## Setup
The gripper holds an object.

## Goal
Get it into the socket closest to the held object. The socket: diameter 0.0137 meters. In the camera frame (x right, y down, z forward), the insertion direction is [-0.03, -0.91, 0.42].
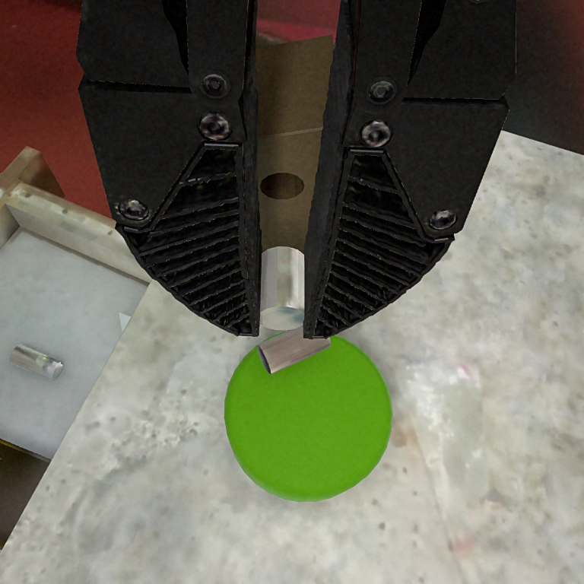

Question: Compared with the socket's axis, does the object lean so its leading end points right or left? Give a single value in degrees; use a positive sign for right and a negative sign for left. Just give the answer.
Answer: 1

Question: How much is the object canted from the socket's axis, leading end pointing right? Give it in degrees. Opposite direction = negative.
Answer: 1

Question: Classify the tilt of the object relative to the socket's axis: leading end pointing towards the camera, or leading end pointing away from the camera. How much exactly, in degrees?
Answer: away, 7°

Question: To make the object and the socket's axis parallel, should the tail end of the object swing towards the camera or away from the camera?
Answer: away

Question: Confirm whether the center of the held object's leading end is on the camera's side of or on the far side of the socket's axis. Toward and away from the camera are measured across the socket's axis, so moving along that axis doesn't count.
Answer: camera's side
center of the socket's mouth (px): (282, 186)
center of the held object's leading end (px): (282, 259)
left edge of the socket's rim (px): (259, 187)
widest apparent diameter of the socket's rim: 45 px
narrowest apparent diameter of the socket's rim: 27 px
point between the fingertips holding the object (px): (281, 296)
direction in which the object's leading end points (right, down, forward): [0.00, -0.85, 0.53]
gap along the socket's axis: 26 mm
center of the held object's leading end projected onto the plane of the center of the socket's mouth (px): (280, 181)
